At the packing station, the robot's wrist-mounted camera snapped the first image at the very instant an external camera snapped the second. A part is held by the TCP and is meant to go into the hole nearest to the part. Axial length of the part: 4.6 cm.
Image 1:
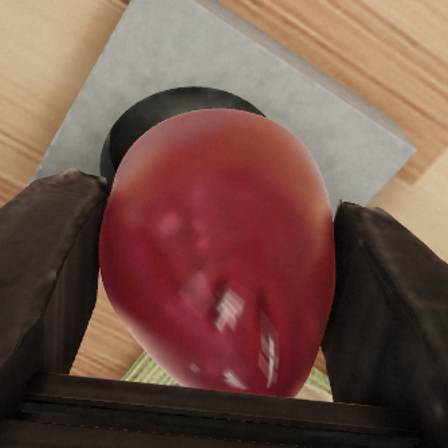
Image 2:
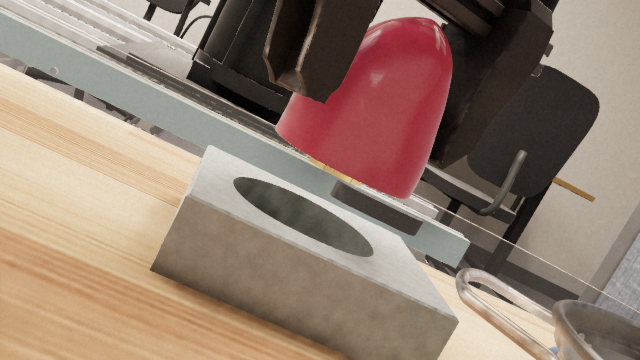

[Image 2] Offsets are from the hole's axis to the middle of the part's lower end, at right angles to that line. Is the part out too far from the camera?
Yes

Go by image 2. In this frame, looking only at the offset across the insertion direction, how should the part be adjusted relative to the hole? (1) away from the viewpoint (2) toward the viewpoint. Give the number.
2

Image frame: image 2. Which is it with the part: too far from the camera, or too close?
Too far from the camera, 5.7 mm.

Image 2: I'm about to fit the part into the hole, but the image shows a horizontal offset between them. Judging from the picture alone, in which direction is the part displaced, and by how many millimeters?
Right, 2.5 mm.

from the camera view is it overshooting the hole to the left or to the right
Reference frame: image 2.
to the right
